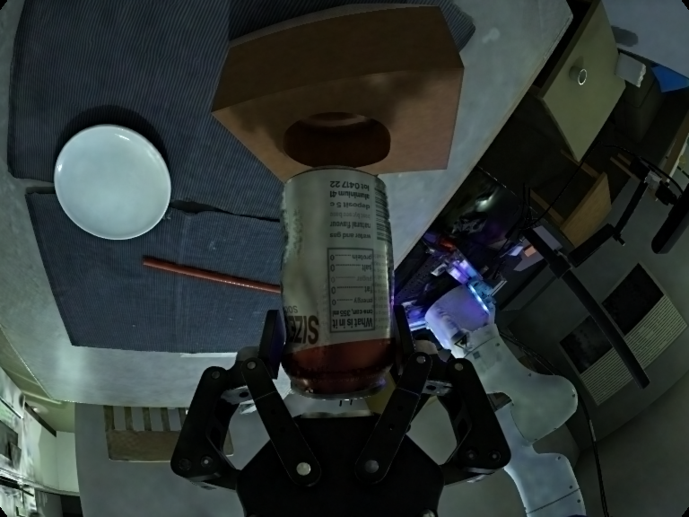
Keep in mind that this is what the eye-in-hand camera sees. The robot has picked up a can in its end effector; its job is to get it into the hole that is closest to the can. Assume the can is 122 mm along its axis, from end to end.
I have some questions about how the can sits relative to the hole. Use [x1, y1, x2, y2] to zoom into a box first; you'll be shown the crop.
[140, 30, 550, 440]
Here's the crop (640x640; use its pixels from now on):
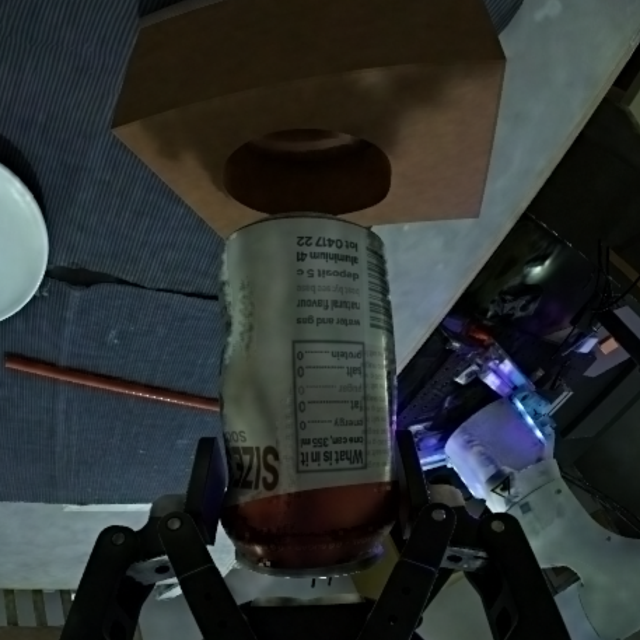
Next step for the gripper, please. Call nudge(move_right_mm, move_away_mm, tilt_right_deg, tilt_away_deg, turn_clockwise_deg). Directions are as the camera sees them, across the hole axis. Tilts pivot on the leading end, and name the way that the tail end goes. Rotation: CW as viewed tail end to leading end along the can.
nudge(1.4, -7.3, 0, -1, 0)
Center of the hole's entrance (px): (310, 180)
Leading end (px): (307, 239)
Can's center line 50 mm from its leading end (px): (308, 363)
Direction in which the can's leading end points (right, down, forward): [-0.02, -0.99, 0.15]
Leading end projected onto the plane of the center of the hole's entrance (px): (306, 190)
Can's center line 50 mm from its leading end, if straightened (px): (308, 363)
